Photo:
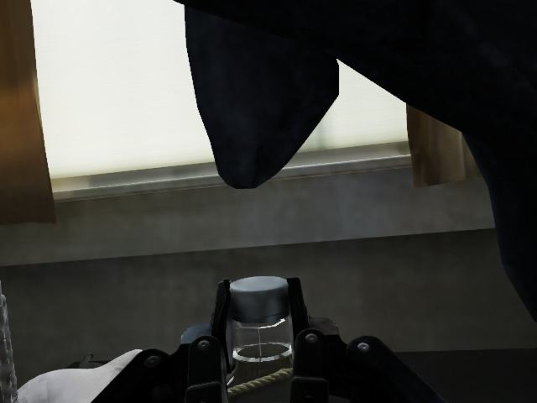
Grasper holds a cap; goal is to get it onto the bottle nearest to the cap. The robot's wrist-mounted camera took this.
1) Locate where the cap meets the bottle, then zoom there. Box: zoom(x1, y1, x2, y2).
zoom(200, 250, 300, 350)
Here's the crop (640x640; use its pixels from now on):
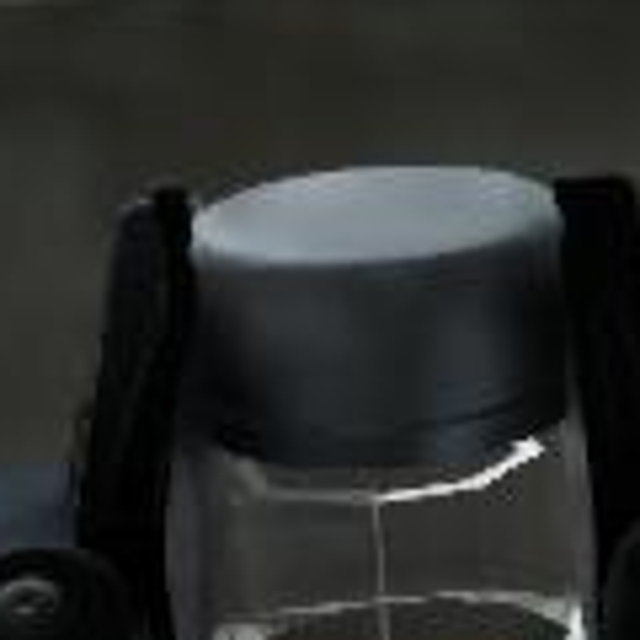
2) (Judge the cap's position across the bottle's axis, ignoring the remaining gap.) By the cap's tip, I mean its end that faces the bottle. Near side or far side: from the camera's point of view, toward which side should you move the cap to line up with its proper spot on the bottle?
Far side
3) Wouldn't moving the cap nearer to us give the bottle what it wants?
No
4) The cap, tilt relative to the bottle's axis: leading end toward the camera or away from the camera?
Away
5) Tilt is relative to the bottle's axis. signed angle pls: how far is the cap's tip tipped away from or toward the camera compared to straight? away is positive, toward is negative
+4.5°
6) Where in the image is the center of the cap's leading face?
(387, 400)
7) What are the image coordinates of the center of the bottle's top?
(387, 456)
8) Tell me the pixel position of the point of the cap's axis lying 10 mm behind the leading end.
(378, 265)
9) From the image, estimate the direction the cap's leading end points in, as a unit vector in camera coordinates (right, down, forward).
[0.06, 1.00, 0.07]
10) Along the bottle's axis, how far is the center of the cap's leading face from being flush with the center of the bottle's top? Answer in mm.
5.0 mm
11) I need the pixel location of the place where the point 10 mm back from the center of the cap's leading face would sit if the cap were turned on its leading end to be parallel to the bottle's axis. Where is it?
(376, 263)
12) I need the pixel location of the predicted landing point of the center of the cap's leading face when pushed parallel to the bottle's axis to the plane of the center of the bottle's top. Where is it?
(392, 469)
